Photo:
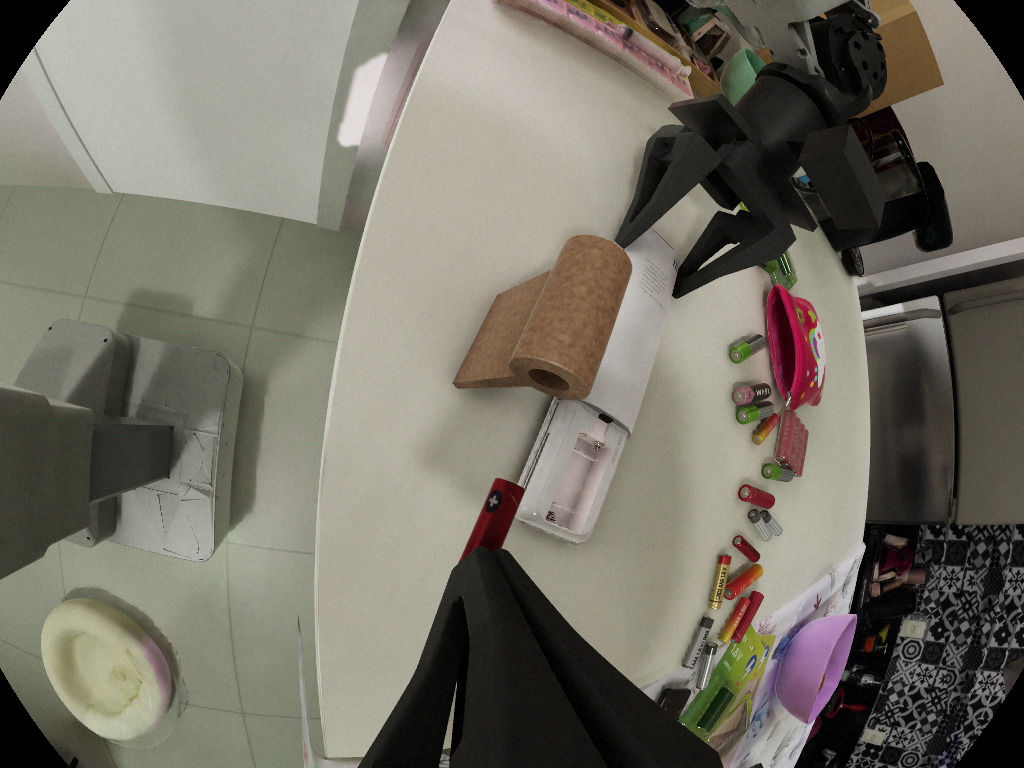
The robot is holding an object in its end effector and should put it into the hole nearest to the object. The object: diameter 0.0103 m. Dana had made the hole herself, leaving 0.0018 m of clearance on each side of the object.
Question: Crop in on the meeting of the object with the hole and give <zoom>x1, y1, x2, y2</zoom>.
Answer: <zoom>400, 320, 640, 560</zoom>
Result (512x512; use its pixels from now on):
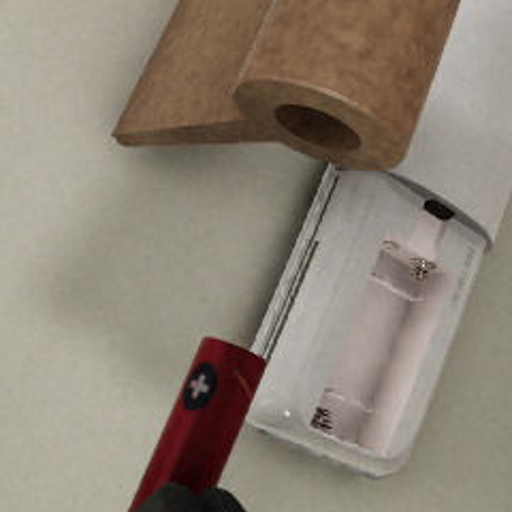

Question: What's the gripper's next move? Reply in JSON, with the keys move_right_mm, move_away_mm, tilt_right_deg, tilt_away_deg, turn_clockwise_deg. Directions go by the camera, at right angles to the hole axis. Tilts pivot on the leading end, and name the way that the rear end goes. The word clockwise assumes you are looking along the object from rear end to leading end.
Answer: {"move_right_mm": -1.5, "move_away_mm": -5.2, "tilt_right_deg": -1, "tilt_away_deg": 1, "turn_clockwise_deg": 0}

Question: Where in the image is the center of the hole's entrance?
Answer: [317, 128]

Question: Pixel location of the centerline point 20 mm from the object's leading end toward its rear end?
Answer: [184, 469]

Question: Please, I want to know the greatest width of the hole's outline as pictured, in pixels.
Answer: 94 px

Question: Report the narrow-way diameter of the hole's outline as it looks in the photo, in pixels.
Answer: 33 px

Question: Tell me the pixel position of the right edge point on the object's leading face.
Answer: [271, 354]

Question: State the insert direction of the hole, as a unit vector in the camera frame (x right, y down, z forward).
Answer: [0.39, -0.87, 0.31]

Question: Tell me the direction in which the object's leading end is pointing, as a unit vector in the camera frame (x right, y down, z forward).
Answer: [0.38, -0.86, 0.33]

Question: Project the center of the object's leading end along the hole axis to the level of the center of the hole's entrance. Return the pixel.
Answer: [321, 143]
